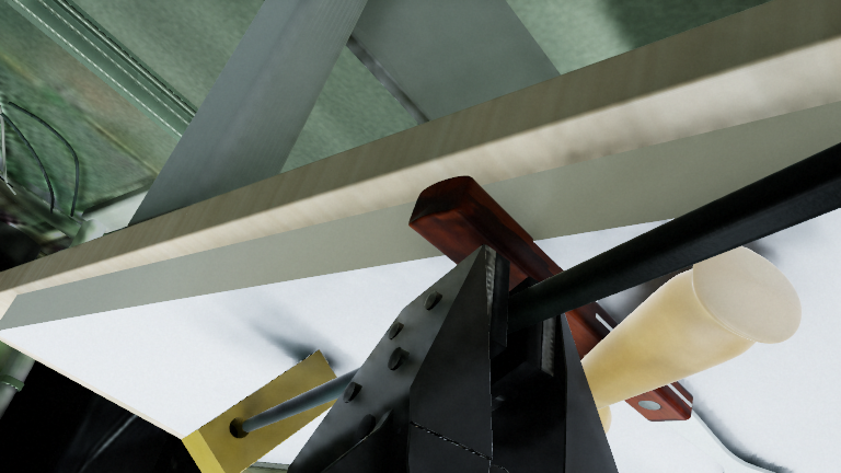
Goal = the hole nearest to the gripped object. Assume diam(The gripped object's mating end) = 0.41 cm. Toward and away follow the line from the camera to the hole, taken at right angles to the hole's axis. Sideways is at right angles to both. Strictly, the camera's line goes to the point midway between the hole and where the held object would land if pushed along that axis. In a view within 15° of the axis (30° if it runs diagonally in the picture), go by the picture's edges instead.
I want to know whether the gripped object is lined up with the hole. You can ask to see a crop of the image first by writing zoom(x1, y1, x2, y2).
zoom(190, 350, 300, 460)
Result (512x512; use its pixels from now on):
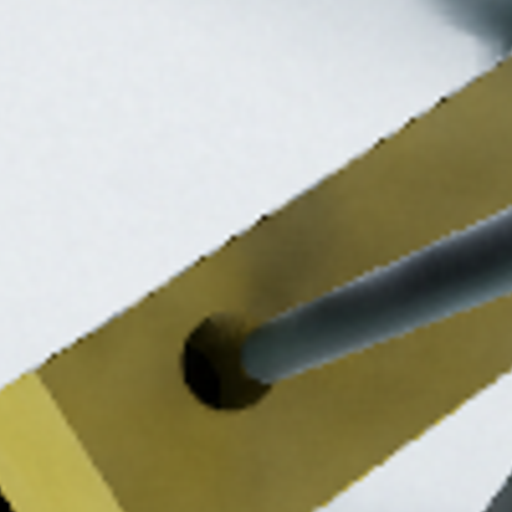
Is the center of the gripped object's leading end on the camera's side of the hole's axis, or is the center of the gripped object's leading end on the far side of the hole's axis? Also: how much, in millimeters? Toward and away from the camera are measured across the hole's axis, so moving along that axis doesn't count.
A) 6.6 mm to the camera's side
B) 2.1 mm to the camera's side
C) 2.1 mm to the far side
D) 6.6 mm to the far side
C
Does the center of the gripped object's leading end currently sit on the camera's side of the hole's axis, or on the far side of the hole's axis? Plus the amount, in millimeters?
2.1 mm to the far side
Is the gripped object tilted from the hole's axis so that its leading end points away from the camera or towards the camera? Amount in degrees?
3.9° towards
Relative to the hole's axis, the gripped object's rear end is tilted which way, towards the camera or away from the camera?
Away
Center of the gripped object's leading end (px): (263, 355)
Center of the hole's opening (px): (230, 361)
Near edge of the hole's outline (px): (186, 384)
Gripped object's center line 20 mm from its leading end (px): (377, 307)
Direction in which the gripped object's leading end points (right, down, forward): [-0.53, 0.34, 0.78]
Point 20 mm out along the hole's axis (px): (319, 313)
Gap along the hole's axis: 0.1 mm
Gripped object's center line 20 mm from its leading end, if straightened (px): (353, 307)
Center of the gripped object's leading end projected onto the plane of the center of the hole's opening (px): (262, 355)
